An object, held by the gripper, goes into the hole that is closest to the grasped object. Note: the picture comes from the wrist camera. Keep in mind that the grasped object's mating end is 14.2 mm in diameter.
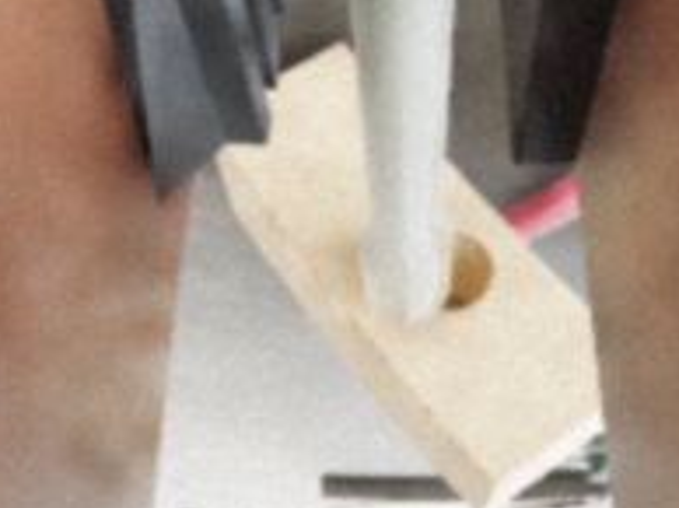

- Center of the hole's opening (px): [446, 269]
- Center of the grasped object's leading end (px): [406, 285]
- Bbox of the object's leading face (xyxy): [365, 249, 448, 322]
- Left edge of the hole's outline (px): [398, 269]
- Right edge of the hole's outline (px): [494, 269]
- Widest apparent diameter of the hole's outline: 95 px
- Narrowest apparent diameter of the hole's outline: 81 px
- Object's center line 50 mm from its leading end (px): [404, 174]
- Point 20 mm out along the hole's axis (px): [448, 228]
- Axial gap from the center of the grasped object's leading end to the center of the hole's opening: 4.7 mm
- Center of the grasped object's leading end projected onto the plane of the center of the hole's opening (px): [407, 294]

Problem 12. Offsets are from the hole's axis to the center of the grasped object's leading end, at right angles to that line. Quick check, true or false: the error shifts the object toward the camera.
True

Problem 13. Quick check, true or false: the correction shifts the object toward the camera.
False

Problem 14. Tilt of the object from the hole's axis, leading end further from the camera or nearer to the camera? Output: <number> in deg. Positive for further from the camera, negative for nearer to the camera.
2

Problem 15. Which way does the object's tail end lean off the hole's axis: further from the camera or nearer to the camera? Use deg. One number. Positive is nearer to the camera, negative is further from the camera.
2

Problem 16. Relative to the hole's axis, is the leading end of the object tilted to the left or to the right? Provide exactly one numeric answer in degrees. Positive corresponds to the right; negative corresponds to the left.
0

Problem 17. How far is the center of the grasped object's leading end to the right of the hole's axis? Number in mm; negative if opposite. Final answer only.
-6.8
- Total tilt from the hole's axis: 2 degrees
